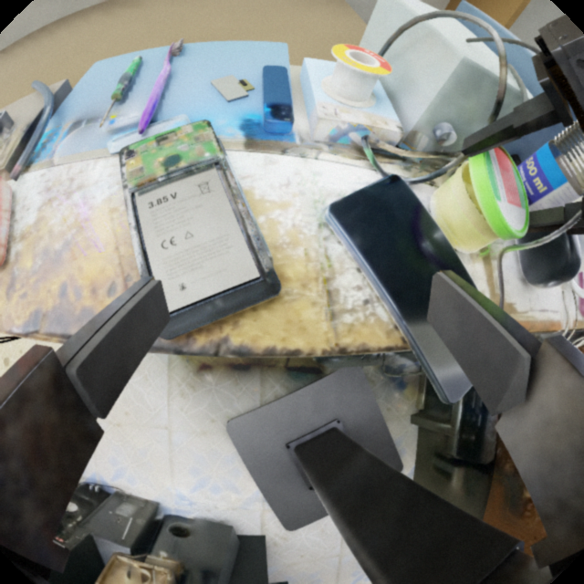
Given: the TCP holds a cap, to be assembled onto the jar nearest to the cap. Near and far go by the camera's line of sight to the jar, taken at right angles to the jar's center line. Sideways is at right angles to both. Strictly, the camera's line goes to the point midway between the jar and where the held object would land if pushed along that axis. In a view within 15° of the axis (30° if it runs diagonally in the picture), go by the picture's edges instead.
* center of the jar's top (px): x=491, y=195
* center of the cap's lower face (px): x=496, y=190
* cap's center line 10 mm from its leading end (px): x=507, y=187
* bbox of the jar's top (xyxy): [461, 160, 517, 234]
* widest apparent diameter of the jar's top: 85 px
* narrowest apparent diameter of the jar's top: 36 px
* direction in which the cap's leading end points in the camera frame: [-0.32, 0.01, 0.95]
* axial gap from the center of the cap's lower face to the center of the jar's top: 11.7 mm
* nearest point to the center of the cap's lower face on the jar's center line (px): x=502, y=187
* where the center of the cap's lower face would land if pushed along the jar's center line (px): x=485, y=198
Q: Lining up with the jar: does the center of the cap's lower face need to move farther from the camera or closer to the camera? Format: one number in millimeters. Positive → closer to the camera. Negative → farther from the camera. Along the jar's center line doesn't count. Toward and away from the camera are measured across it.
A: -11.9
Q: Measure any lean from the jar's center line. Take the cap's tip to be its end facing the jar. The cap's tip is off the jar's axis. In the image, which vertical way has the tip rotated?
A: Up
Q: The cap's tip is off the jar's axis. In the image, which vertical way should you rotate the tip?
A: Down
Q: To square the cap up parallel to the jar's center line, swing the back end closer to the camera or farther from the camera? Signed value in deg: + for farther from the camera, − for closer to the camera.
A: -2
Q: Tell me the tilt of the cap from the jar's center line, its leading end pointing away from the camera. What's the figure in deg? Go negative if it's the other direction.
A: -2
